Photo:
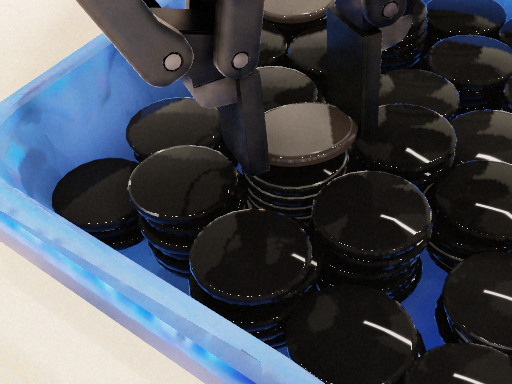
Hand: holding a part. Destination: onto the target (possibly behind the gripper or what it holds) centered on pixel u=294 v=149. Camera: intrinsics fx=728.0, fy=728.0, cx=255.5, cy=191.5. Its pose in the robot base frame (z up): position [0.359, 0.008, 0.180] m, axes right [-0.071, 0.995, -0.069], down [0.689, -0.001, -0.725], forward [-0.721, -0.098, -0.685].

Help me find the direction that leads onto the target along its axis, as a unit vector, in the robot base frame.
[0.00, 0.00, -1.00]
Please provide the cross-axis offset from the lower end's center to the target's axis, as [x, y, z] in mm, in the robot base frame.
[-5.1, -2.5, 0.0]
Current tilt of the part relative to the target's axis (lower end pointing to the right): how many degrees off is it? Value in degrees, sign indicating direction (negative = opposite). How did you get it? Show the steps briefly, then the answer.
Lower end at (300,136)
10 mm back along its center line: (297,109)
If it were straight, that would be at (299,111)
The difference has a component of 2.3 px to the left
At about 3.17 px/mm, that's 2.3 / 3.17 = 0.7 mm
Its top leans asin(0.7 / 10) = 4° that way, so its lower end points to the right
So: 4
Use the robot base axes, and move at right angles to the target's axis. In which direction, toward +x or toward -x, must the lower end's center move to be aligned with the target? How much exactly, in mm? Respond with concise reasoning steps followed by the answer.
Move to the right ≈ -2.2 mm, along [-0.05, 1.00, 0.00]
Move further from the camera ≈ 5.2 mm, along [-1.00, -0.05, 0.00]
x: -2.2 × -0.05 + 5.2 × -1.0 = -5.1 mm
So: -x, 5.1 mm
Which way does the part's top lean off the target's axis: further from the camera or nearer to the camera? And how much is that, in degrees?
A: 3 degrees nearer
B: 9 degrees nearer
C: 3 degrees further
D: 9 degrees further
D
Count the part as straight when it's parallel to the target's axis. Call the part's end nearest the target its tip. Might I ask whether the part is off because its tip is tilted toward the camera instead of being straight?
Yes
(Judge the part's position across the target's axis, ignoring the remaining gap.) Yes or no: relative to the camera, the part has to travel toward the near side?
No
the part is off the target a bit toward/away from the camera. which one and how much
toward, 5.2 mm
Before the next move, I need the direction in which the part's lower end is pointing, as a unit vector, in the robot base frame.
[0.15, 0.08, -0.99]
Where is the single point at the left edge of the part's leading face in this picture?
(244,142)
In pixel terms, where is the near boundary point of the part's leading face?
(301,166)
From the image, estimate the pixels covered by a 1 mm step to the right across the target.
3.0
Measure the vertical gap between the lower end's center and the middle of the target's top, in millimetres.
9.8 mm
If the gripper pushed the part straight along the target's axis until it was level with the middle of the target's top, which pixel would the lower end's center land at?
(301,159)
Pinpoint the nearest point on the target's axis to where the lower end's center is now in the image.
(293,126)
